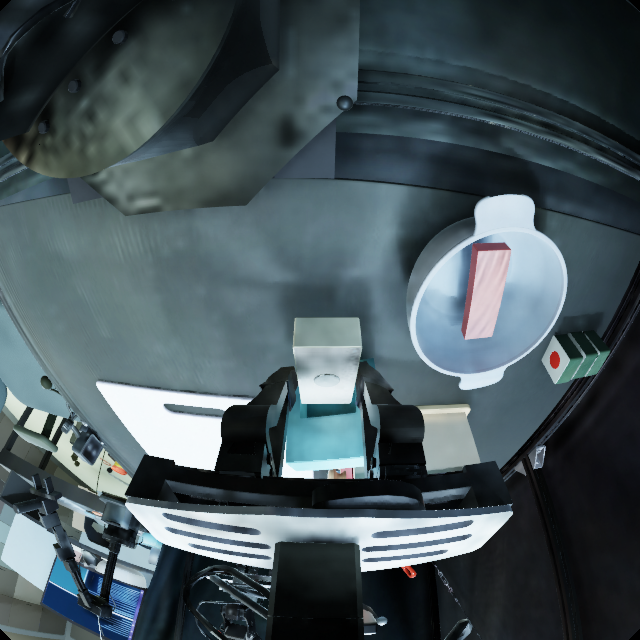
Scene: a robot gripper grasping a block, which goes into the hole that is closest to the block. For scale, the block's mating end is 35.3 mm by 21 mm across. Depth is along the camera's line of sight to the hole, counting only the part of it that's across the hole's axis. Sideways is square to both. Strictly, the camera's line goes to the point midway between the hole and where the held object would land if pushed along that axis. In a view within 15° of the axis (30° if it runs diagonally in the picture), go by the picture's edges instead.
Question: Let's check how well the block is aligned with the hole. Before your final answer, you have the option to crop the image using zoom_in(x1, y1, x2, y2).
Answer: zoom_in(220, 300, 370, 450)
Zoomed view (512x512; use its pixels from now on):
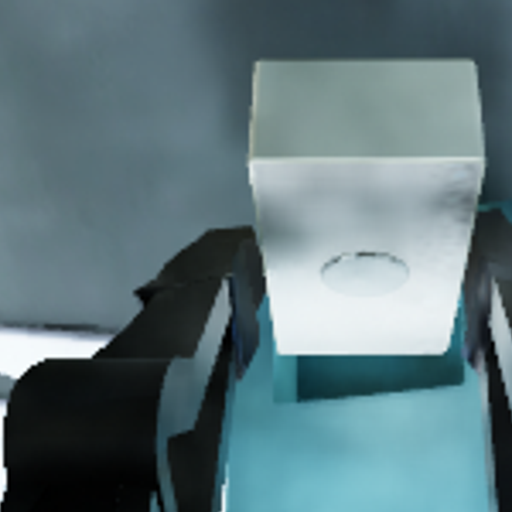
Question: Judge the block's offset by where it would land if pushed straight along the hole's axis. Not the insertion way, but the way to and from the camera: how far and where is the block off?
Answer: 3.0 mm too far from the camera
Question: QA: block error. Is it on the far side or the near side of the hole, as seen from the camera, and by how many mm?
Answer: Far side, 3.0 mm
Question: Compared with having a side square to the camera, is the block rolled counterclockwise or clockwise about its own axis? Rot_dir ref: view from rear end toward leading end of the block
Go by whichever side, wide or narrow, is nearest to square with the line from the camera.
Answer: Counterclockwise
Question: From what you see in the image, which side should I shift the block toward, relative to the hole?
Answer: The left
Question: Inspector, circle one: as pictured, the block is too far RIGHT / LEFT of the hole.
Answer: Right
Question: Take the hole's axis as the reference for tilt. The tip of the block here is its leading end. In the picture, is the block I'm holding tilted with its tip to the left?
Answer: Yes
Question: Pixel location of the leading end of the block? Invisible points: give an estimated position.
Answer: (362, 311)
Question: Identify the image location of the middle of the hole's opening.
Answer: (365, 339)
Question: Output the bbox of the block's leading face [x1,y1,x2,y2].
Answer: [277, 267, 446, 355]
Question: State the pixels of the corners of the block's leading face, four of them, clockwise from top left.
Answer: (280, 268), (441, 267), (446, 354), (277, 355)
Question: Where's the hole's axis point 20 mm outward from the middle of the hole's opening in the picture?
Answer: (346, 296)
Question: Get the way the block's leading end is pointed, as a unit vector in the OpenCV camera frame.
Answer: [0.00, 0.65, 0.76]
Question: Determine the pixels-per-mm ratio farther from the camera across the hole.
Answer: 4.1
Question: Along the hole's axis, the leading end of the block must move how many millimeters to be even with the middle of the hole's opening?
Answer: 6.7 mm
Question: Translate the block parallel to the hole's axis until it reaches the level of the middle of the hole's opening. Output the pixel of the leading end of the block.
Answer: (368, 324)
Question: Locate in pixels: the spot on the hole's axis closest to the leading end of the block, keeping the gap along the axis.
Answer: (359, 325)
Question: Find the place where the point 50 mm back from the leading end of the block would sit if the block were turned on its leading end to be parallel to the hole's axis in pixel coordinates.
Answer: (305, 181)
